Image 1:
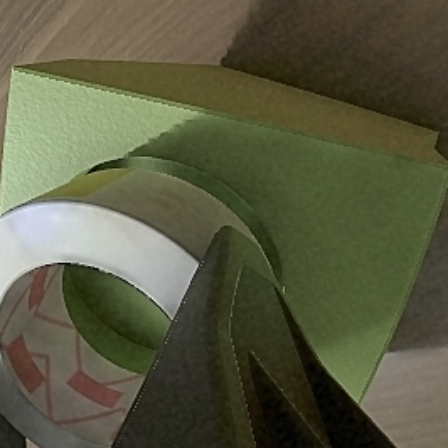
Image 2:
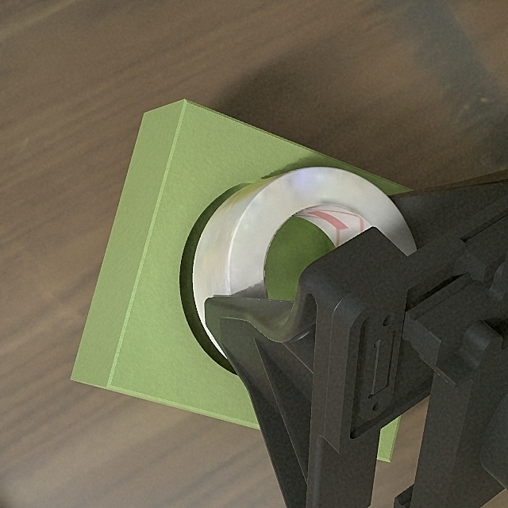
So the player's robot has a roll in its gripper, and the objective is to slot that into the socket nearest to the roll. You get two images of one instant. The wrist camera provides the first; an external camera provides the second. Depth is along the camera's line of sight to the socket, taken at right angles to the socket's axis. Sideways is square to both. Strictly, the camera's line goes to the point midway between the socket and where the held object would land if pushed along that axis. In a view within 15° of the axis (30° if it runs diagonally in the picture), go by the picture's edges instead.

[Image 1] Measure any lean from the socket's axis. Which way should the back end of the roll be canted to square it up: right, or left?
It should be canted right.

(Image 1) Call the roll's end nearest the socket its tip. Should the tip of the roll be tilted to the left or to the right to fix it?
The tip should be tilted to the left.
